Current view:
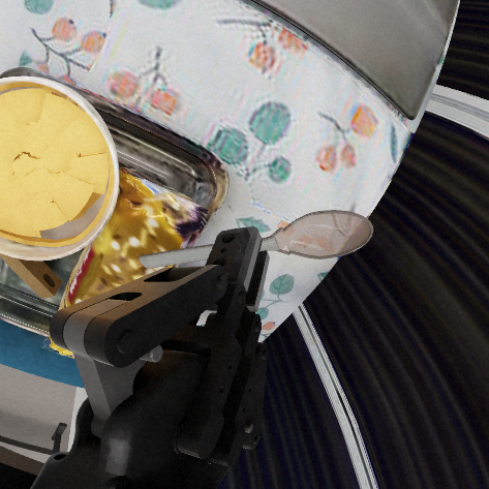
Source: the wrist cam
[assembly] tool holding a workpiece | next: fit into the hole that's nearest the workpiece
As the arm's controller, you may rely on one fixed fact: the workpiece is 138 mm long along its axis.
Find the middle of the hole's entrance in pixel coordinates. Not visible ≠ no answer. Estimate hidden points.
(49, 280)
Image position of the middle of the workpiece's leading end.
(142, 262)
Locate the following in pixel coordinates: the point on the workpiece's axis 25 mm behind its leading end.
(173, 258)
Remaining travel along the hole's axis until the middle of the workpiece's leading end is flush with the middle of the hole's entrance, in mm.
97 mm
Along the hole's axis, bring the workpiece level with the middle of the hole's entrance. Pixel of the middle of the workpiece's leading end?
(50, 283)
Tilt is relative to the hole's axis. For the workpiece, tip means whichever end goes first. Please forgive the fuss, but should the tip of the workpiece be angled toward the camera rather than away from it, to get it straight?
Yes
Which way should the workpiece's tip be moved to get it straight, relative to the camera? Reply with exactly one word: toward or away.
toward
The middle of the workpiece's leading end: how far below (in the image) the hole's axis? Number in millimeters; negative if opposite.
2
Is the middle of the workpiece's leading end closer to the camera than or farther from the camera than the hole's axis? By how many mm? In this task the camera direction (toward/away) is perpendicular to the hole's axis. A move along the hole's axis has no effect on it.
1 mm farther
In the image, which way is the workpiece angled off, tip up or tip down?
Tip up
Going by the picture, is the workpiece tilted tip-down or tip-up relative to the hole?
tip-up
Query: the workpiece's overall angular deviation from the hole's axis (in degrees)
8.3
